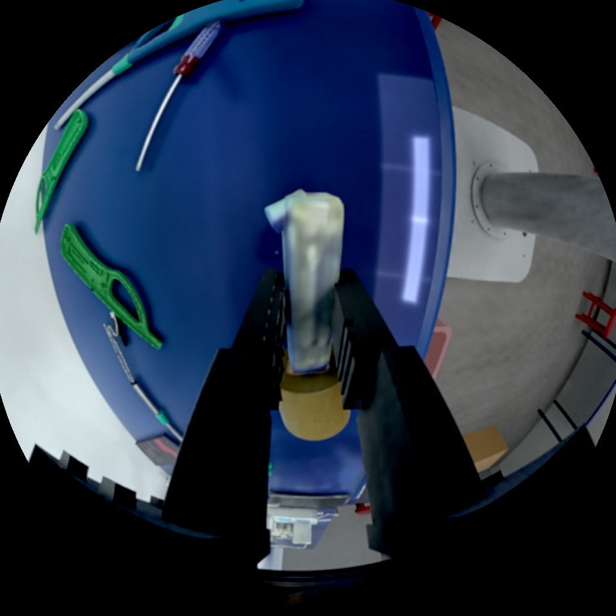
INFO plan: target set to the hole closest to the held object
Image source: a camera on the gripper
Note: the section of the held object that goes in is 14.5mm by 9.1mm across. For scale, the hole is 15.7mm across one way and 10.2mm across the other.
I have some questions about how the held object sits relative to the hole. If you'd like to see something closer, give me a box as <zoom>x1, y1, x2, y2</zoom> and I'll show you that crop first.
<zoom>160, 200, 380, 420</zoom>
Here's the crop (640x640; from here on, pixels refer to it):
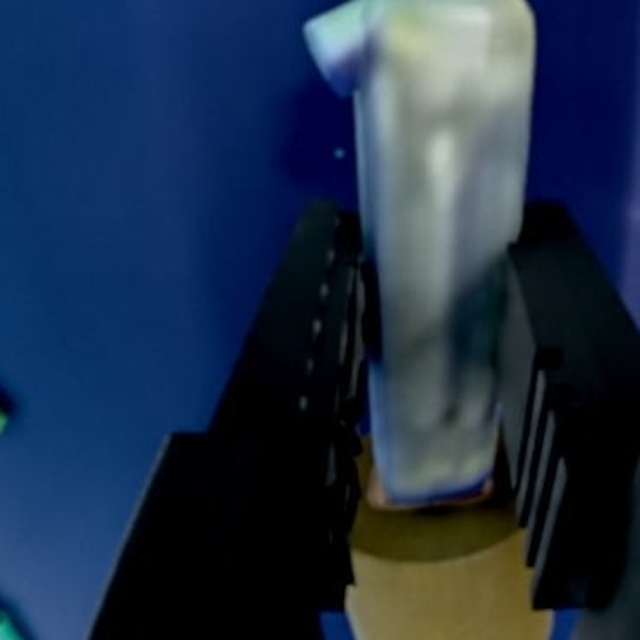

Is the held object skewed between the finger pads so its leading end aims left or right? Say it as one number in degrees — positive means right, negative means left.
0

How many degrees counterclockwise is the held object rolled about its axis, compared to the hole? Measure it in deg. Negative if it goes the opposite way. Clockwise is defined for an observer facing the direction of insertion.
12

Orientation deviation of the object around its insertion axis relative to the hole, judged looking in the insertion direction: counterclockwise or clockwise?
counterclockwise

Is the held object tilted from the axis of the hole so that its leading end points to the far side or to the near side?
Far side

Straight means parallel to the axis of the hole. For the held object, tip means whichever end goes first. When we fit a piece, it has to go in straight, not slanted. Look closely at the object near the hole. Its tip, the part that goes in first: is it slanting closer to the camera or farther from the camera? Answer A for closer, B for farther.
B

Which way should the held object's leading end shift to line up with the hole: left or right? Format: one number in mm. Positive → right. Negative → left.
0.0

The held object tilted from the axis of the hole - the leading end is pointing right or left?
Left

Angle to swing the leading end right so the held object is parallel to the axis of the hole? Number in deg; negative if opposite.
6

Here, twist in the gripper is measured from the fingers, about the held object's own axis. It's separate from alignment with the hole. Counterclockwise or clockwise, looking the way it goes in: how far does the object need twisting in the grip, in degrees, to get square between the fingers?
clockwise, 10 degrees

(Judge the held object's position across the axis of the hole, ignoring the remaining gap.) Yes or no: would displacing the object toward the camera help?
No

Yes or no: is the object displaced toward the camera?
Yes

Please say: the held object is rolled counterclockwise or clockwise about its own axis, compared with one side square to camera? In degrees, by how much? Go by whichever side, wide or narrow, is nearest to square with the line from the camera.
Counterclockwise, 13°
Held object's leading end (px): (432,482)
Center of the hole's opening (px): (431,478)
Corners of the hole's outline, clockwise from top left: (378,461), (485,451), (490,497), (373,507)
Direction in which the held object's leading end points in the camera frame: [-0.01, 0.80, 0.59]
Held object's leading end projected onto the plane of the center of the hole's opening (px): (433,490)
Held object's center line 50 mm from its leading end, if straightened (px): (375,94)
